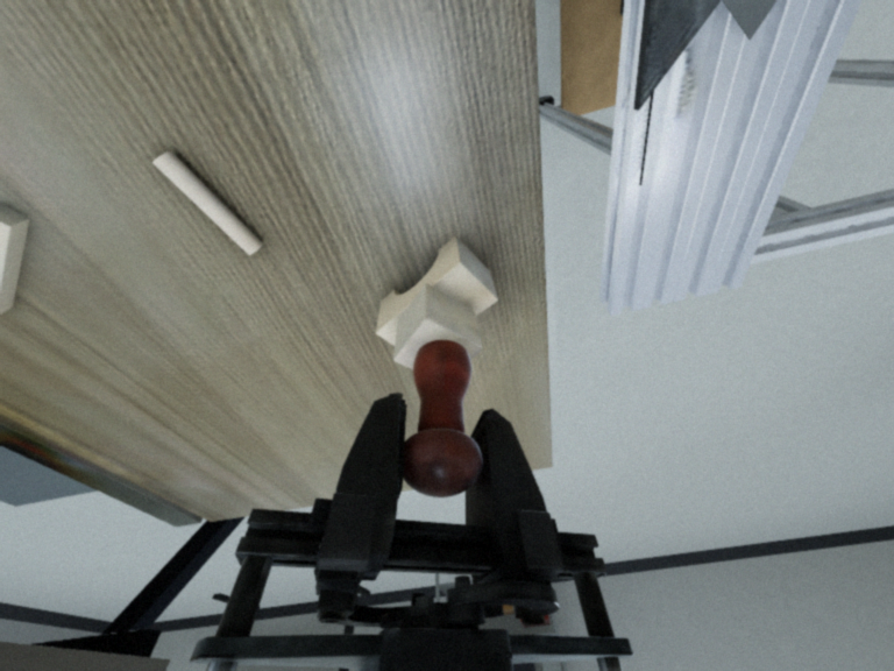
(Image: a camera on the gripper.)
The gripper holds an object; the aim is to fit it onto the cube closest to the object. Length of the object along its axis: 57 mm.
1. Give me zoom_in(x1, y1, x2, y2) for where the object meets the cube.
zoom_in(280, 220, 570, 510)
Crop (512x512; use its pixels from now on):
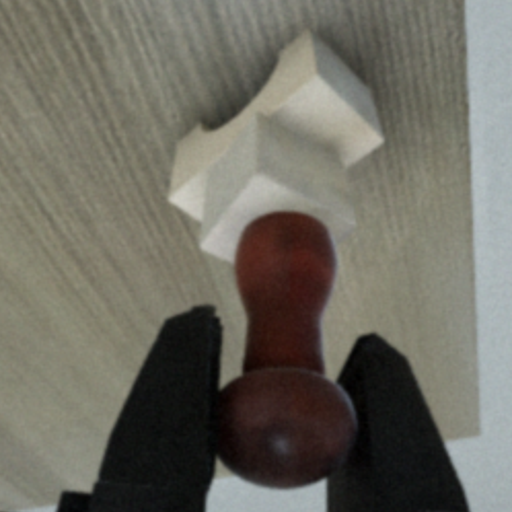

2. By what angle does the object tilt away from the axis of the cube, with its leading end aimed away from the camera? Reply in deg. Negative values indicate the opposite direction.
-1.6

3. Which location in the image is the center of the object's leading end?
(286, 244)

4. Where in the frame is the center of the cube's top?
(276, 238)

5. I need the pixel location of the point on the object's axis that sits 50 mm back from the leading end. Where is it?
(282, 441)

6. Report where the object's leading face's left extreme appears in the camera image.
(238, 244)

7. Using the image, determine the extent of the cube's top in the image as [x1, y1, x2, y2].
[194, 174, 359, 291]

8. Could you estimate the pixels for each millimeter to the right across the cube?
4.0

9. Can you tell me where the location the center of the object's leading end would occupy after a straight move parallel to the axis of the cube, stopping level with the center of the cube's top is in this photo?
(286, 237)

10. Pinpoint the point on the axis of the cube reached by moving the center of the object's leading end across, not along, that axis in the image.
(277, 244)
